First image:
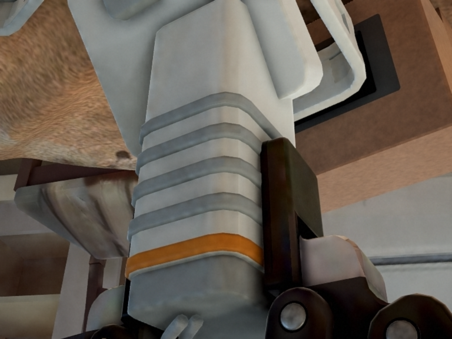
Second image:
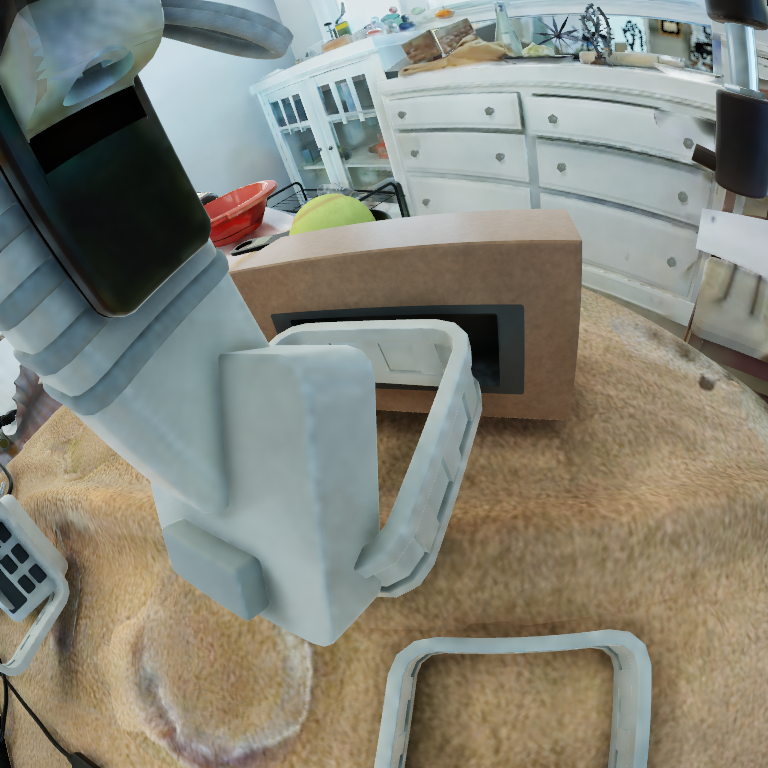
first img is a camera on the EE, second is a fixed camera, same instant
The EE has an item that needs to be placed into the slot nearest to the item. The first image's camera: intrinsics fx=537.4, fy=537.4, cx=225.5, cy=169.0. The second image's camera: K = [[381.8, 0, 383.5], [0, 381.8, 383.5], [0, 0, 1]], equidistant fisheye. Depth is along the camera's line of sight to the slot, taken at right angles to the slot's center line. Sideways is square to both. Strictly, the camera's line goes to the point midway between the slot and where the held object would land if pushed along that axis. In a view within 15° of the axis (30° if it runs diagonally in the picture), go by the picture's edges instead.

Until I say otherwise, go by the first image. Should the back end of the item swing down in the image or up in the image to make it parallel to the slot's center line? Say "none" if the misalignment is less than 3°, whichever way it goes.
Down
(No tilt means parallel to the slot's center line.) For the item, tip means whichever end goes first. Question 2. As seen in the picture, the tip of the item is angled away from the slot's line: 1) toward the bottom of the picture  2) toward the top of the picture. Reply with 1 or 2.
1
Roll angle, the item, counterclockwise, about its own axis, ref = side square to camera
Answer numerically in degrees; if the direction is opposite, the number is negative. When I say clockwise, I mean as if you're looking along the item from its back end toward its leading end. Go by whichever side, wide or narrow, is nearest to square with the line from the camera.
-22
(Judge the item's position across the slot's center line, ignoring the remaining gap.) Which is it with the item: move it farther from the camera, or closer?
Move it farther from the camera, 5 mm.
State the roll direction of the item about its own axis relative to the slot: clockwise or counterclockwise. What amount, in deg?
4° counterclockwise
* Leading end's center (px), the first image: (282, 101)
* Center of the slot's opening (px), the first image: (283, 99)
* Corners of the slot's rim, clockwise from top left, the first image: (208, 105), (360, 29), (376, 91), (214, 161)
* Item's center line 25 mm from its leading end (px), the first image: (252, 65)
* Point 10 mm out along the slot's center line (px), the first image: (270, 90)
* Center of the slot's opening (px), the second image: (390, 350)
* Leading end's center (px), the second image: (378, 349)
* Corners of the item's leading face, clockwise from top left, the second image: (295, 322), (453, 317), (469, 379), (325, 372)
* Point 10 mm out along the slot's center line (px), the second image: (381, 366)
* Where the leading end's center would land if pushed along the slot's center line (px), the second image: (383, 341)
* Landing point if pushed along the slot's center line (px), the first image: (288, 105)
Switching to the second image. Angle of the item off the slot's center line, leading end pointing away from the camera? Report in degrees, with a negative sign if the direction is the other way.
-12
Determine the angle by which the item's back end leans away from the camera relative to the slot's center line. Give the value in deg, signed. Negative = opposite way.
12
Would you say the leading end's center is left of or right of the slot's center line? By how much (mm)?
4 mm left
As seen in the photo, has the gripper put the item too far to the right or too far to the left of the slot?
It has put it too far to the left.
